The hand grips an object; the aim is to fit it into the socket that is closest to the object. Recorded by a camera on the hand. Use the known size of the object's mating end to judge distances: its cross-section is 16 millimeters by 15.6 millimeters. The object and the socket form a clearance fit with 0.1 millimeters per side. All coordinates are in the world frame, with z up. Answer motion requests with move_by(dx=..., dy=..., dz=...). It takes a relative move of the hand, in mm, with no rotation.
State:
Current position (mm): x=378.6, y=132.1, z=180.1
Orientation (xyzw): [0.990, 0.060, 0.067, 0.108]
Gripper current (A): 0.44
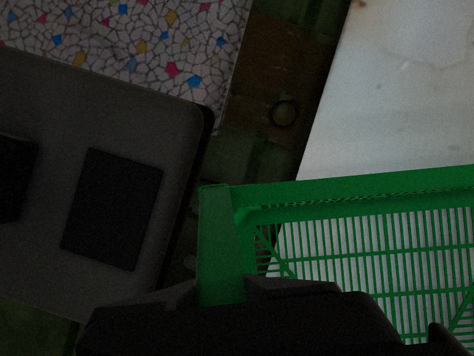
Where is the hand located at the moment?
x=378.6, y=132.1, z=180.1
